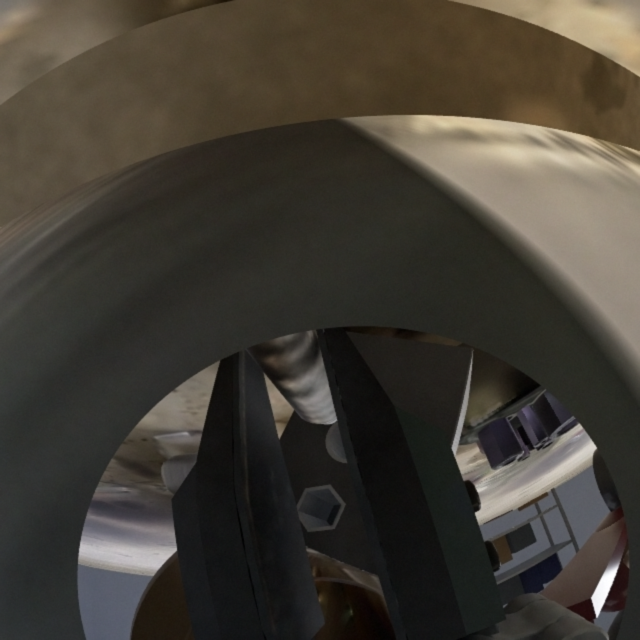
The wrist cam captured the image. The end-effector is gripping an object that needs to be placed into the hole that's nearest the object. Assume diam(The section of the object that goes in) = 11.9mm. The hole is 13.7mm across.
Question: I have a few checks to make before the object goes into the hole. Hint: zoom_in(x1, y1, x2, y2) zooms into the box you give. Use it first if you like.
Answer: zoom_in(230, 310, 440, 520)
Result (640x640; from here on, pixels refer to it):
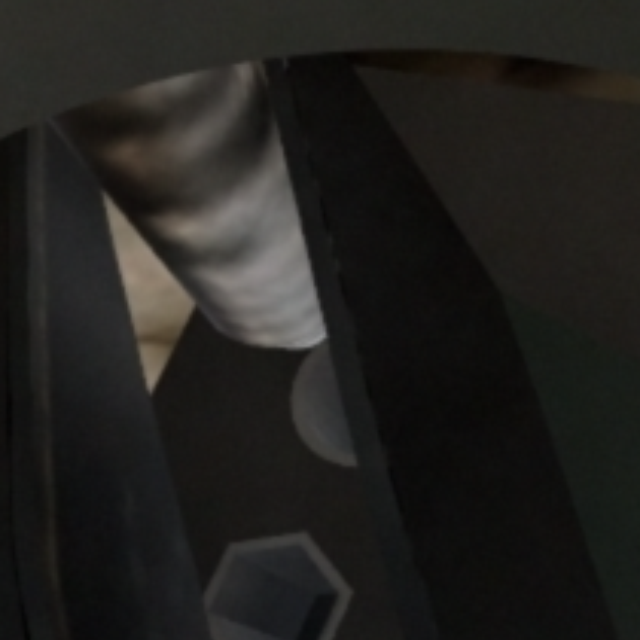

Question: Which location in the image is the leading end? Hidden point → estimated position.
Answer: (304, 318)

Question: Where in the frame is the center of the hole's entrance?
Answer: (366, 392)

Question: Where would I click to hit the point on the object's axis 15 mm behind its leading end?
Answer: (243, 227)

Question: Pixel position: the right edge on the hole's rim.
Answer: (431, 382)

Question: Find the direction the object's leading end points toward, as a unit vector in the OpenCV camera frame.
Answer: [0.31, 0.66, 0.69]

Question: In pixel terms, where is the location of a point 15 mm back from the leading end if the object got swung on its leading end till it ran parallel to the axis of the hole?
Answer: (238, 229)

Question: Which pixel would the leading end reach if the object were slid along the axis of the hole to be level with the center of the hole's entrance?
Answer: (376, 414)

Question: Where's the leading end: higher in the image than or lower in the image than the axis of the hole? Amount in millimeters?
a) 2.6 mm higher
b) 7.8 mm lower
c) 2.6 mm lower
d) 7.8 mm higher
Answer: c

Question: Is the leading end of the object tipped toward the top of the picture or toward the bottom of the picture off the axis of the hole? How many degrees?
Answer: 0°
